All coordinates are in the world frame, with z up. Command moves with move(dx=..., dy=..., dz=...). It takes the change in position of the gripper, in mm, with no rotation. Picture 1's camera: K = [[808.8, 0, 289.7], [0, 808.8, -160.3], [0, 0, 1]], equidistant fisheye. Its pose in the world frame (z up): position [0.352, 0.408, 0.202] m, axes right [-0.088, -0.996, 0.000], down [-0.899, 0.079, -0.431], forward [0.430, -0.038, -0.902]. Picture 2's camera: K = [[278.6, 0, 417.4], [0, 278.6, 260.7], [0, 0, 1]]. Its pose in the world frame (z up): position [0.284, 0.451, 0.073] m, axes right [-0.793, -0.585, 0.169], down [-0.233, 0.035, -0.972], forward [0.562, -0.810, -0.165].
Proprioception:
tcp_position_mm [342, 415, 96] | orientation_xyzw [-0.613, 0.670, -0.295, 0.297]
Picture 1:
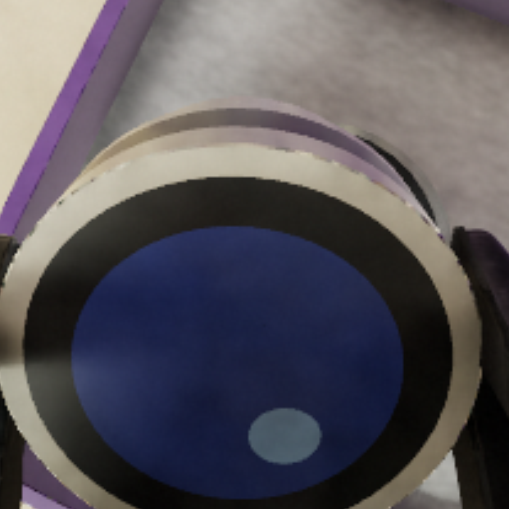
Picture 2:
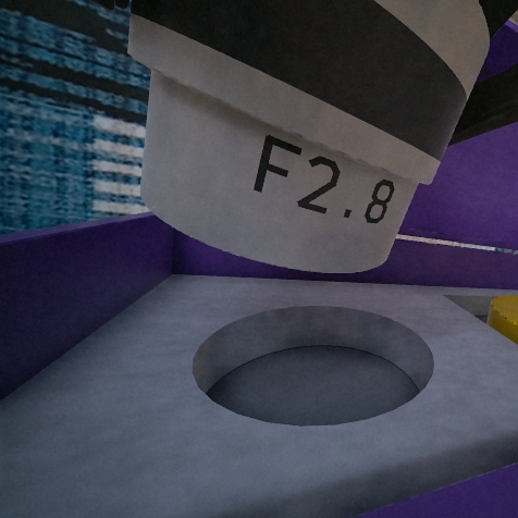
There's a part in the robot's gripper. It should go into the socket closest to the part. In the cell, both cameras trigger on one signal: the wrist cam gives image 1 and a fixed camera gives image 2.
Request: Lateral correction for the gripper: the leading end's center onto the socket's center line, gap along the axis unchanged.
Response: move(dx=-6, dy=-11, dz=0)
